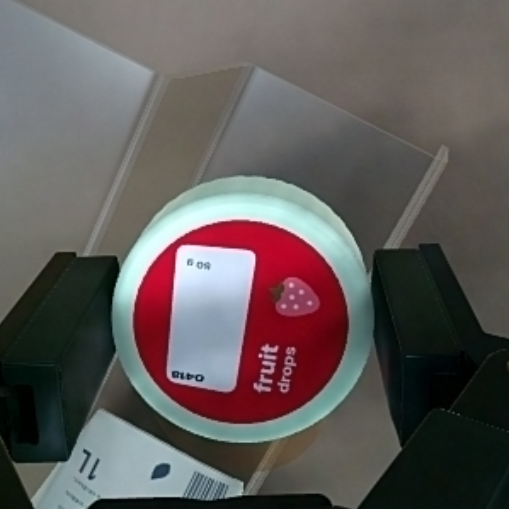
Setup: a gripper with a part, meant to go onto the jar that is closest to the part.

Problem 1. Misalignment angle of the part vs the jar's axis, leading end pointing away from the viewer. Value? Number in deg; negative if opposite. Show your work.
Leading end at (247, 292)
10 mm back along its center line: (244, 310)
If it were straight, that would be at (238, 313)
The difference has a component of 4.7 px toward the viewer
At about 4.15 px/mm, that's 4.7 / 4.15 = 1.1 mm
Its back end leans asin(1.1 / 10) = 6° that way, so its leading end points away from the viewer
Answer: 6
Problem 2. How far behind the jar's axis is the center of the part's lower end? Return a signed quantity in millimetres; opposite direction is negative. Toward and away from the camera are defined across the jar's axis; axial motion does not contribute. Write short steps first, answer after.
Leading end at (247, 292), jar at (235, 392)
Gap along the axis ≈ 9.5 mm
Pushed straight on, it lands at (254, 275)
Its miss has a component of 115.7 px toward the viewer
Scale that way ≈ 3.58 px/mm
Offset = 115.7 / 3.58 = 32.3 mm
Answer: -32.3
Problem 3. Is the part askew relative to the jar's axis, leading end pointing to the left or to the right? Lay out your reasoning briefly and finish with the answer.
Leading end at (247, 292)
10 mm back along its center line: (244, 310)
If it were straight, that would be at (238, 313)
The difference has a component of 4.3 px to the right
At about 4.62 px/mm, that's 4.3 / 4.62 = 0.9 mm
Its back end leans asin(0.9 / 10) = 5° that way, so its leading end points to the left
Answer: left
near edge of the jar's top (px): (265, 313)
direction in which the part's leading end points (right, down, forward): [0.00, -0.16, 0.99]
